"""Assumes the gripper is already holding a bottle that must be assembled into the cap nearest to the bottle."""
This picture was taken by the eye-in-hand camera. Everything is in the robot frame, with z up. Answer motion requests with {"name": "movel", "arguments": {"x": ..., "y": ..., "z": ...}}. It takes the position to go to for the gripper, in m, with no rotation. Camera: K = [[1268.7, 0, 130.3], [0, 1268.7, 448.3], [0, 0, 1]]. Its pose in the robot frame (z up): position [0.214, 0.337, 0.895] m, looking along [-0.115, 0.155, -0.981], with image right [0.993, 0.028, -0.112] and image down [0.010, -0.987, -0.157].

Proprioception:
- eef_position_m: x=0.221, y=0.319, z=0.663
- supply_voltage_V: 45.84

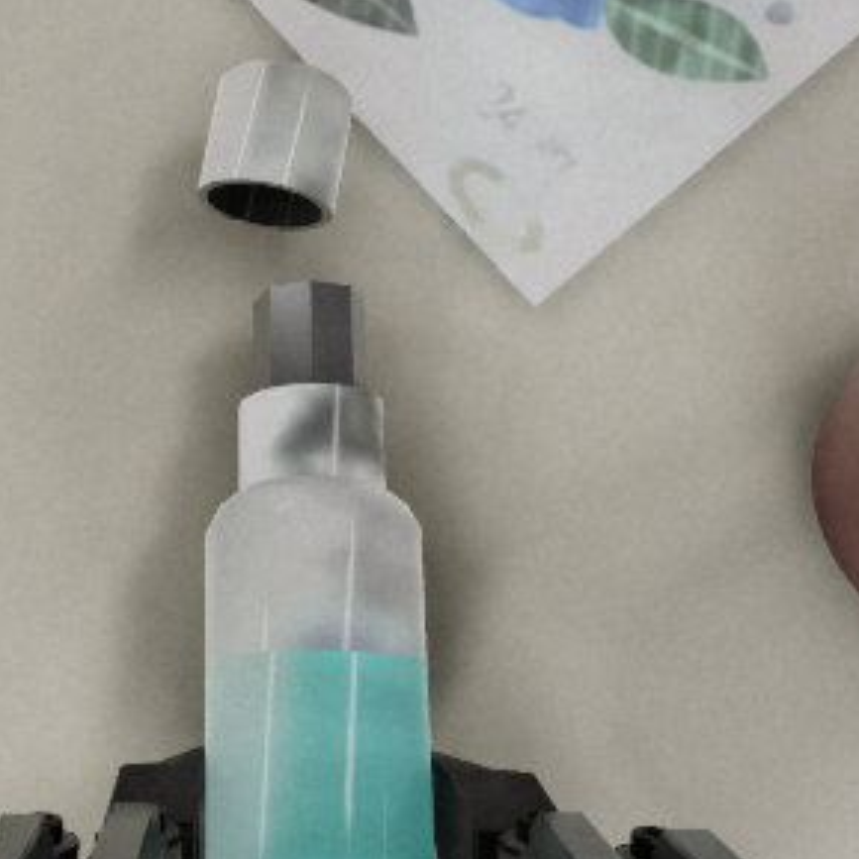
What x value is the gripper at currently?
0.221 m
